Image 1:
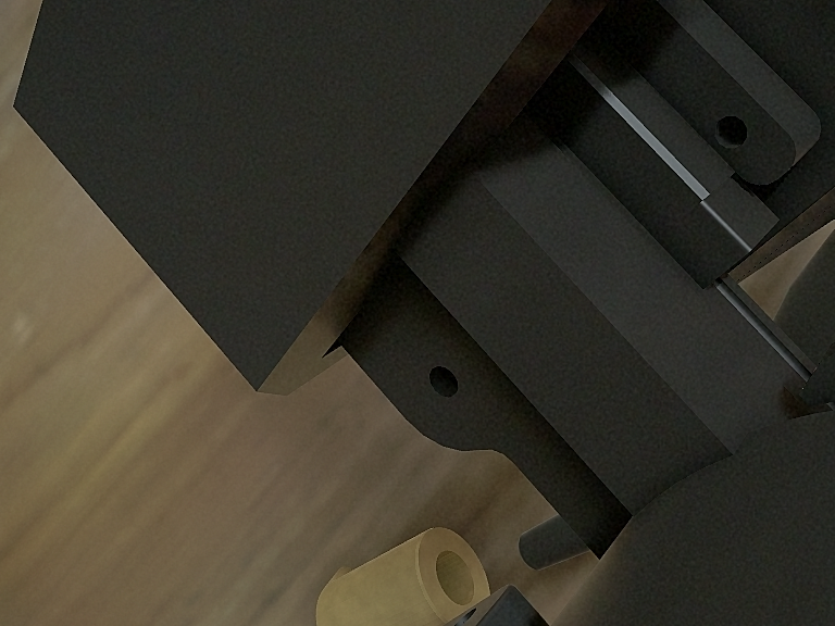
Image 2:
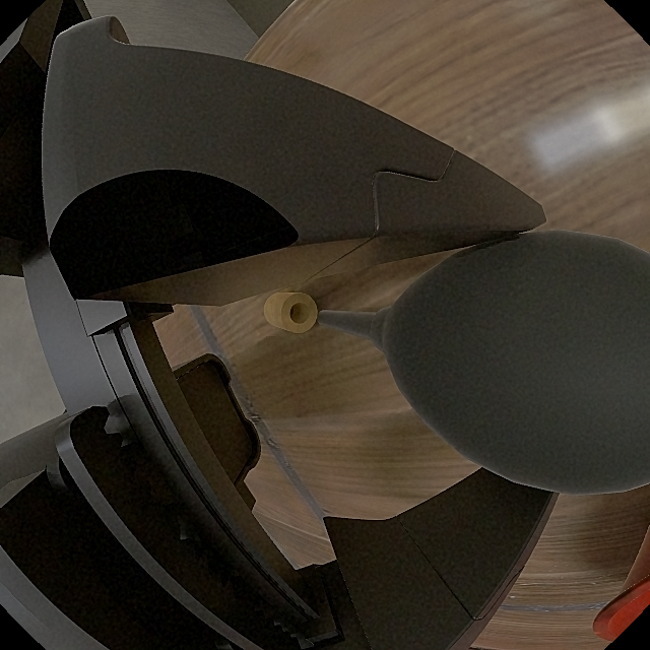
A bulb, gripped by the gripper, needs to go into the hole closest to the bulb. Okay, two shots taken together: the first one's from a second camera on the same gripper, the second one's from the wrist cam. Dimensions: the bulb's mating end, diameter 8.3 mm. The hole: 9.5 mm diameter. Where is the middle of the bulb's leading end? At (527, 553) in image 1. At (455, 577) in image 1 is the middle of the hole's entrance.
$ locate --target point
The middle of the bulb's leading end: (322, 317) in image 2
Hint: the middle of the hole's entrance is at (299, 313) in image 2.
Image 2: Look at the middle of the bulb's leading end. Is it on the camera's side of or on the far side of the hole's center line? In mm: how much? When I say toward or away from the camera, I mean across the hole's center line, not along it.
far side, 5.5 mm

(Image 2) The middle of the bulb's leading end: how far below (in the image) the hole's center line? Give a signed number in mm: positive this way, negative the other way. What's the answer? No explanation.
0.2

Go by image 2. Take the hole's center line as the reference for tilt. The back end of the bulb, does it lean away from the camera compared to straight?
Yes

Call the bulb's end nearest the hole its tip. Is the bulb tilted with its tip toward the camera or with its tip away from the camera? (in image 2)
It's tilted 4° with its tip toward the camera.
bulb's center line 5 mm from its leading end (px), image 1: (551, 542)
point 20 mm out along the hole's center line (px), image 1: (547, 531)
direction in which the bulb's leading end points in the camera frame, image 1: [-0.76, 0.49, 0.43]
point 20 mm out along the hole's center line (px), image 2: (320, 316)
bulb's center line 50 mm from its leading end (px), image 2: (415, 332)
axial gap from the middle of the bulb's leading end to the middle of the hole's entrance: 11.6 mm
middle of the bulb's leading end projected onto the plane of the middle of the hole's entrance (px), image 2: (310, 315)
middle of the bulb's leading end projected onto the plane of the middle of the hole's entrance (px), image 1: (475, 579)

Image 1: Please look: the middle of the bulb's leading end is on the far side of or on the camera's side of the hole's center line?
far side

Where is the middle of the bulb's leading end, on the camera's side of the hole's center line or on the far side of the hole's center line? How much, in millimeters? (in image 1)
far side, 5.2 mm
